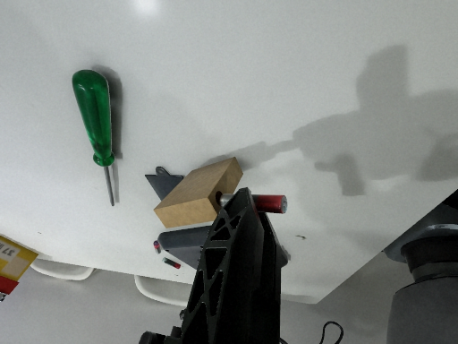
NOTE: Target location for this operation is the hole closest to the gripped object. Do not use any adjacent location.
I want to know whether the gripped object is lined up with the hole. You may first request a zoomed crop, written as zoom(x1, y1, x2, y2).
zoom(200, 160, 300, 260)
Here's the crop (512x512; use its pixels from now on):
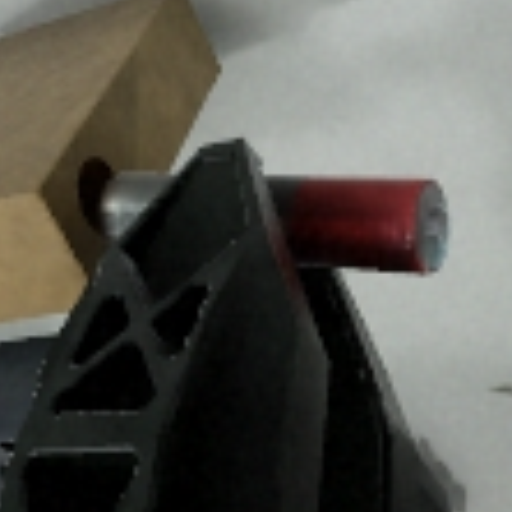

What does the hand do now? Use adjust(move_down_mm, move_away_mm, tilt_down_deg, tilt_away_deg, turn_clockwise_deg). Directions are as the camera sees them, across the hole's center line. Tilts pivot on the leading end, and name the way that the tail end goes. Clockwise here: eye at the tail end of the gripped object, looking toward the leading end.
adjust(-2.6, 2.8, -11, 10, 0)

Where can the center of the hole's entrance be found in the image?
(100, 196)

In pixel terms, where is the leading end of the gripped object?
(119, 212)

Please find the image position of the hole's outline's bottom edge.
(108, 235)

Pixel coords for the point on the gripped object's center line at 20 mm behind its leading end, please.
(247, 217)

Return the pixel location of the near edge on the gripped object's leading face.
(93, 216)

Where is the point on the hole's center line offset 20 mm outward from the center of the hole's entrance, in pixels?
(231, 167)

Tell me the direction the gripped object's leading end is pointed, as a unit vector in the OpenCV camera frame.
[-0.79, 0.06, 0.61]

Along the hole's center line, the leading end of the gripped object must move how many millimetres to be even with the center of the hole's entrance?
4.1 mm

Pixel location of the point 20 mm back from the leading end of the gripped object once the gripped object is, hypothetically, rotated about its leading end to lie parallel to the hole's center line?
(255, 183)

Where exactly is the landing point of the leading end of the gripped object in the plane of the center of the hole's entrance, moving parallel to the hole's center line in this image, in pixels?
(93, 217)

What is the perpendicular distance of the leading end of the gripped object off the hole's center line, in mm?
3.8
